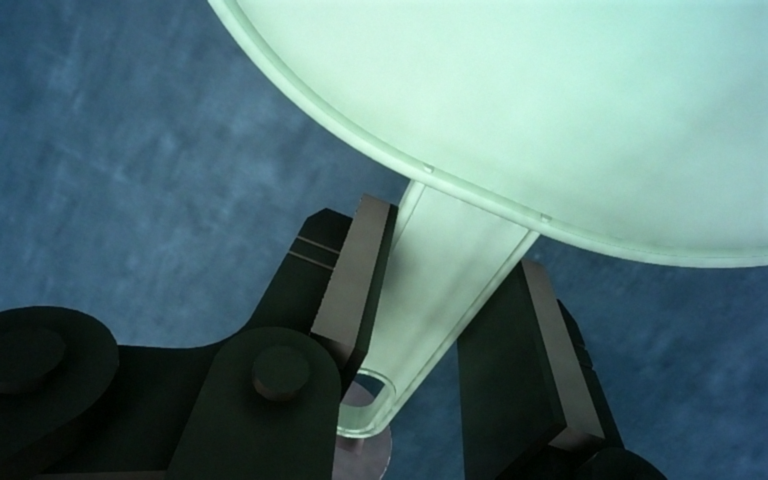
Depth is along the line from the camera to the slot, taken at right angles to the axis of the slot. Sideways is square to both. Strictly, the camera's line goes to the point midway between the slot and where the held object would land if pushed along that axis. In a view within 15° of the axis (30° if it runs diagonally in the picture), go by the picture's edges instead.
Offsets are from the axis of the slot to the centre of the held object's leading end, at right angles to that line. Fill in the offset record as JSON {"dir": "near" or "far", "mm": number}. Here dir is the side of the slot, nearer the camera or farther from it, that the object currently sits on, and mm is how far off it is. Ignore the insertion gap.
{"dir": "near", "mm": 9}

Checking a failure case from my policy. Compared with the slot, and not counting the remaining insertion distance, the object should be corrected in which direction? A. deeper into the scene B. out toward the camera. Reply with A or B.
A
